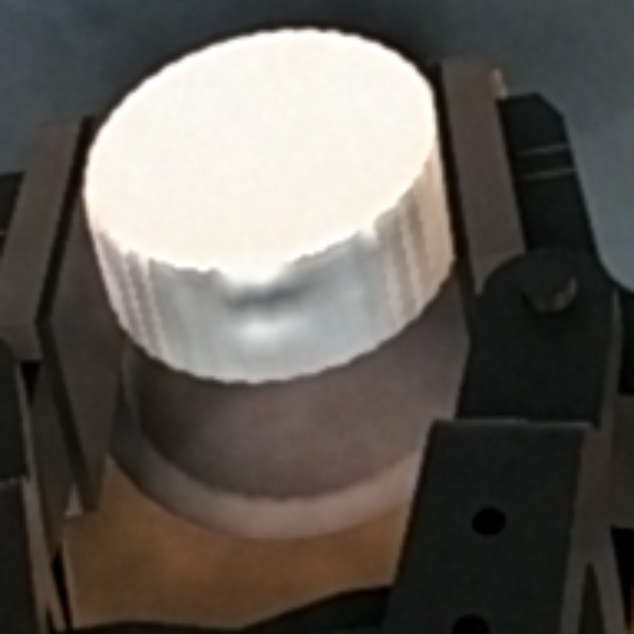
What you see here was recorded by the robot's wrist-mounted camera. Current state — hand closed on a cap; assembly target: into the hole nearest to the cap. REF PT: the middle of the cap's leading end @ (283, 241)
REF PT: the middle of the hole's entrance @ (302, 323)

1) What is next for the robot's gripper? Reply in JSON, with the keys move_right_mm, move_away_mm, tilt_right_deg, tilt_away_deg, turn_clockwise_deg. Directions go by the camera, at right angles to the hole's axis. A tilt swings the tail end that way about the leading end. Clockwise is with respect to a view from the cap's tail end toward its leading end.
{"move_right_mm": -0.5, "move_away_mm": 3.2, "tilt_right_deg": -2, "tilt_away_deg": -8, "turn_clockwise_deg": 0}

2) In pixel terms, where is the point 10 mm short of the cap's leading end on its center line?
(267, 167)

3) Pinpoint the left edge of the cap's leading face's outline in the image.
(109, 293)

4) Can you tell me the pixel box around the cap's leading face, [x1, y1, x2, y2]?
[109, 123, 460, 383]

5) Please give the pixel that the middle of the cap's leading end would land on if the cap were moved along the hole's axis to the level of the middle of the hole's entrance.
(313, 344)
